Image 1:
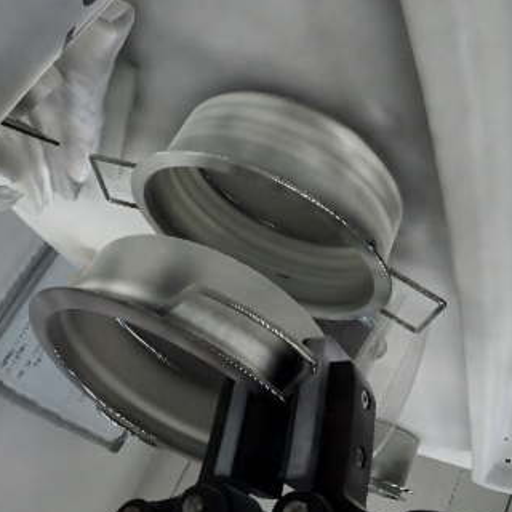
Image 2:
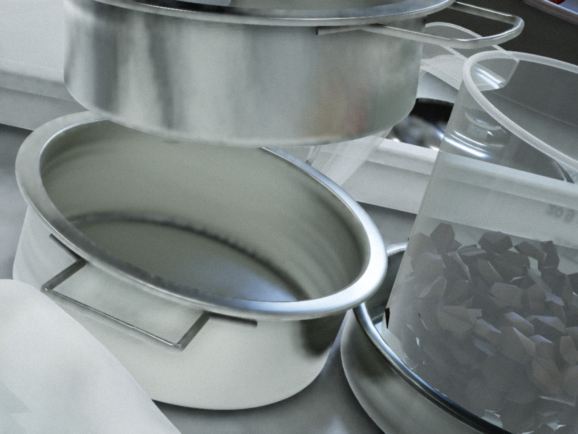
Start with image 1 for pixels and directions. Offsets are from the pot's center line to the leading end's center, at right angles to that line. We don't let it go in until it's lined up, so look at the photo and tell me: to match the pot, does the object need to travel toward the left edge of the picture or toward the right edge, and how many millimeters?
Toward the right edge, 0.8 mm

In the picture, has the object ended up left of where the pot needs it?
Yes

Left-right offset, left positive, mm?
0.8 mm

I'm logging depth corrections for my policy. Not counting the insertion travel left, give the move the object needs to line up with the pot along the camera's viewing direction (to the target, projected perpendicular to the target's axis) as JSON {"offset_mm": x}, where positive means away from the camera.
{"offset_mm": 0.8}

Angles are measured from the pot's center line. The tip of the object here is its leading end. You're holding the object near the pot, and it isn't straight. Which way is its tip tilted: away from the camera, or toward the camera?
away

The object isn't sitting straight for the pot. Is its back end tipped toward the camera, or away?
Toward
